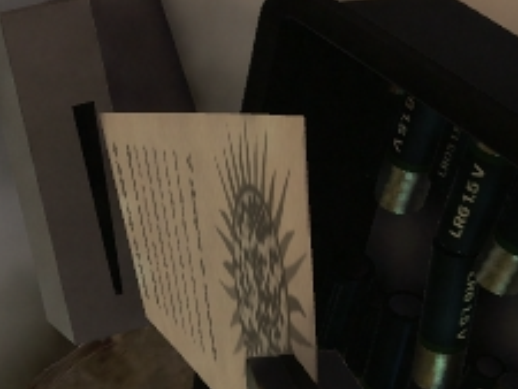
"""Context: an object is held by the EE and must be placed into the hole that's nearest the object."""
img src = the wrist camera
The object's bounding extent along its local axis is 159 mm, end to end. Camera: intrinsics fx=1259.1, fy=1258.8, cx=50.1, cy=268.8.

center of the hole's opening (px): [97, 201]
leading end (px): [123, 216]
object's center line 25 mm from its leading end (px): [140, 226]
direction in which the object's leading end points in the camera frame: [-0.09, -0.13, 0.99]
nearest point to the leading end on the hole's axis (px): [144, 214]
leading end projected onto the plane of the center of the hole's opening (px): [79, 202]
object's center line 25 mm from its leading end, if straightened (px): [149, 224]
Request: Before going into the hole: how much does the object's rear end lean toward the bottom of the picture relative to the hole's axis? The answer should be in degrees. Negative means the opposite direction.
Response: 1
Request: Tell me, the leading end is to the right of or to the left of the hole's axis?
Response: left
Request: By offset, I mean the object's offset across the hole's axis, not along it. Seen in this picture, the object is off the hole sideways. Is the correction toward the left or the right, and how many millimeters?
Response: Toward the right, 5.3 mm
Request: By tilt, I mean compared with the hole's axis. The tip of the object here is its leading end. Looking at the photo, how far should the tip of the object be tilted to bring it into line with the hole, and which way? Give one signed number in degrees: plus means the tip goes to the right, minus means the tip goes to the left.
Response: -5°
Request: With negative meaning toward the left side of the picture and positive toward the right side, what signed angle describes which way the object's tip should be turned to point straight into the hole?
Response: -5°
